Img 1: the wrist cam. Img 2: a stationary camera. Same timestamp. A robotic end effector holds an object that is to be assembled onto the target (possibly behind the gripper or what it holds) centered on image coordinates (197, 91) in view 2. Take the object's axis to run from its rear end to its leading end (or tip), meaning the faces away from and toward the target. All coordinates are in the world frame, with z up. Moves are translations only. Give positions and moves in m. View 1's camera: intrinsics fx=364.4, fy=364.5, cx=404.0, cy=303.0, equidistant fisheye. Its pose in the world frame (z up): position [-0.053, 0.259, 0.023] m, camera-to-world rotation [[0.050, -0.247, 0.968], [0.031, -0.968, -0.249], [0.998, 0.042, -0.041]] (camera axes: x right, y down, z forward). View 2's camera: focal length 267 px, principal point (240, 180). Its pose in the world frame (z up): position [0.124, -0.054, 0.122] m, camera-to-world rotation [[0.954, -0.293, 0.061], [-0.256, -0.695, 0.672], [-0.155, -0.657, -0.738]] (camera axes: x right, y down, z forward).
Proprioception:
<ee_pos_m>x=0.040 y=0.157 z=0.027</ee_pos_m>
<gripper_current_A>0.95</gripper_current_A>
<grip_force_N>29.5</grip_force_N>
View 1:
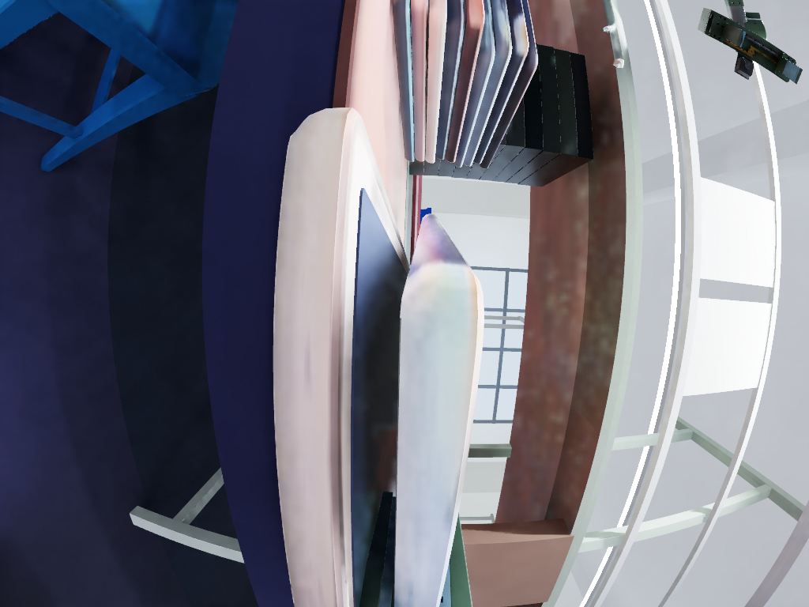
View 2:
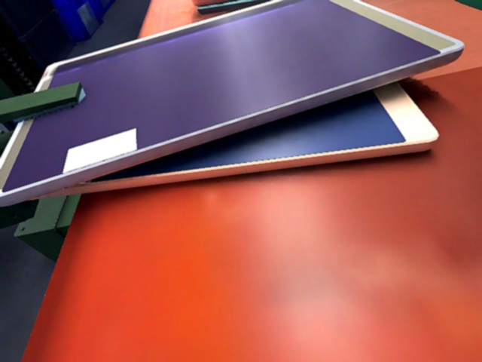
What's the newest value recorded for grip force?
29.5 N
